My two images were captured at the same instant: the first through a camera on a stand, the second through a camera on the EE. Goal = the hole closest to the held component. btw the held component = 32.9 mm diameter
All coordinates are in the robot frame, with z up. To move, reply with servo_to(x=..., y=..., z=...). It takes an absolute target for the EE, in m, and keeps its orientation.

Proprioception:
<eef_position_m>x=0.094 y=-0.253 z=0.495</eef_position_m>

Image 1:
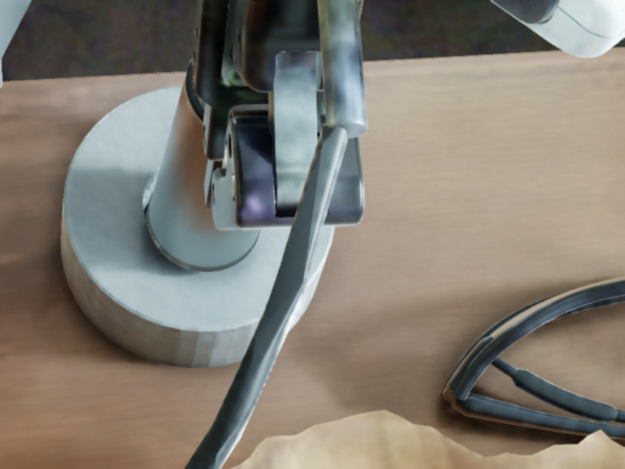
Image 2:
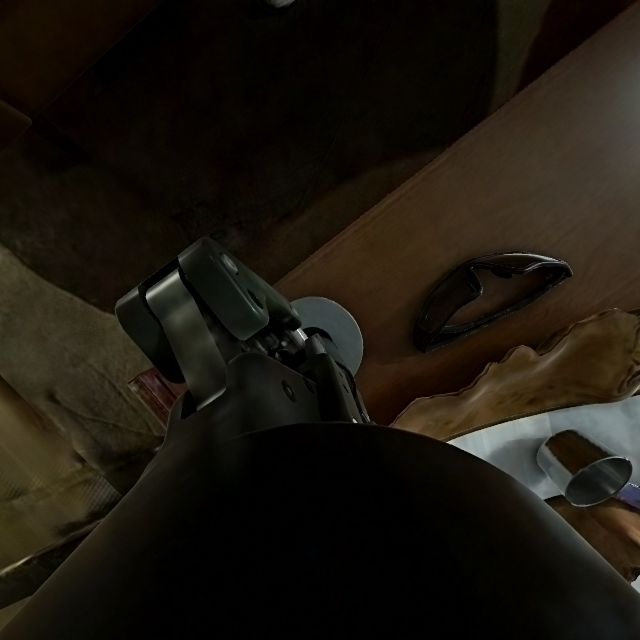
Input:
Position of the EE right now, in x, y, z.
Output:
x=0.094 y=-0.253 z=0.495
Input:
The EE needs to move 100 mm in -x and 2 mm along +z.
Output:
servo_to(x=-0.006, y=-0.253, z=0.497)
